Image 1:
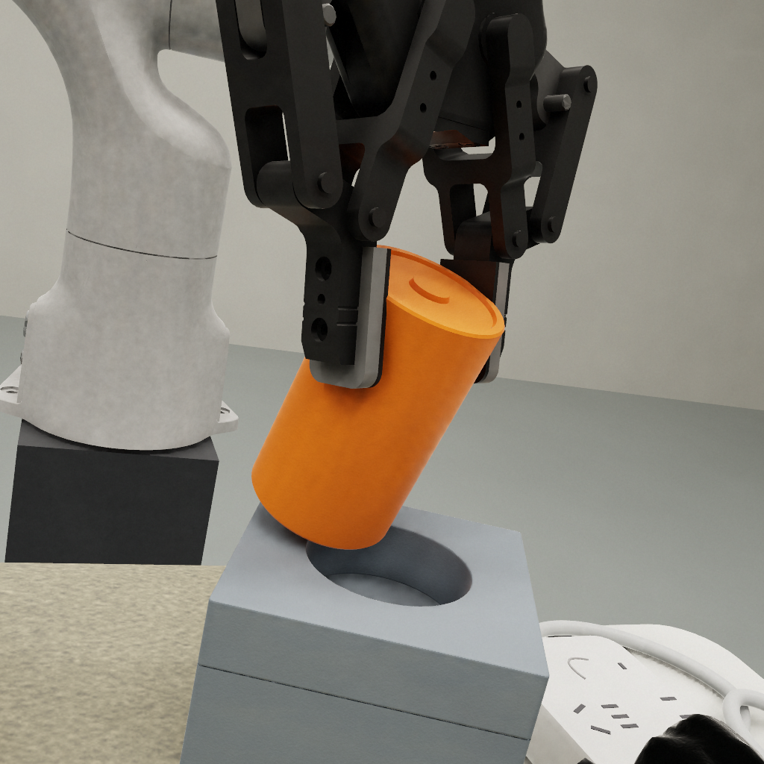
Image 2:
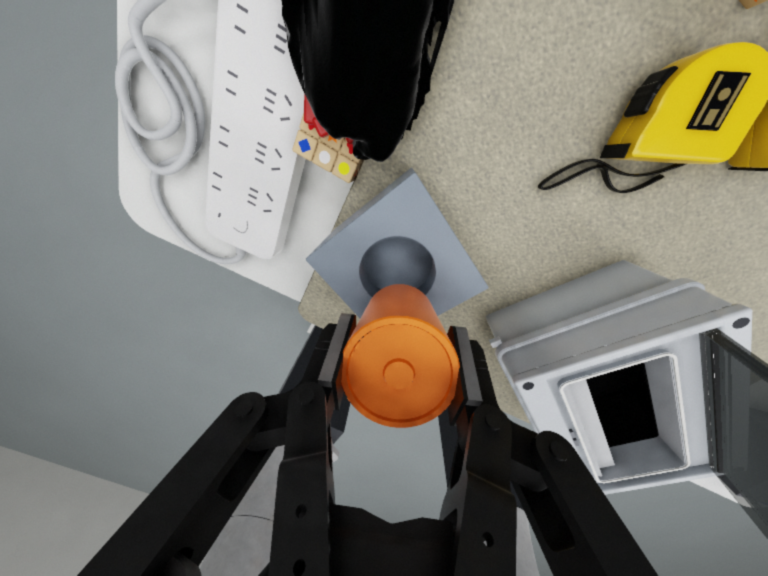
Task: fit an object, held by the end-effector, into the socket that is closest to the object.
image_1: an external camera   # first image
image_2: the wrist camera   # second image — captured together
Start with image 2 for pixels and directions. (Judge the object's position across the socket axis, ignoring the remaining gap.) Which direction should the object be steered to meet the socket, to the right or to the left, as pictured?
It should be steered to the left.

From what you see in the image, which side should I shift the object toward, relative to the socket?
The left

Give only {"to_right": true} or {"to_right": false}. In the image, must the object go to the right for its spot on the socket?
{"to_right": false}

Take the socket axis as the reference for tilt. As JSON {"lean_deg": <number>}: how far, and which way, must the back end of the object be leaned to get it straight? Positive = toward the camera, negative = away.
{"lean_deg": -18}

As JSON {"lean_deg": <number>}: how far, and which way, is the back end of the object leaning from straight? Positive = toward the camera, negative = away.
{"lean_deg": 18}

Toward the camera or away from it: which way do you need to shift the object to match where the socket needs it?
Toward
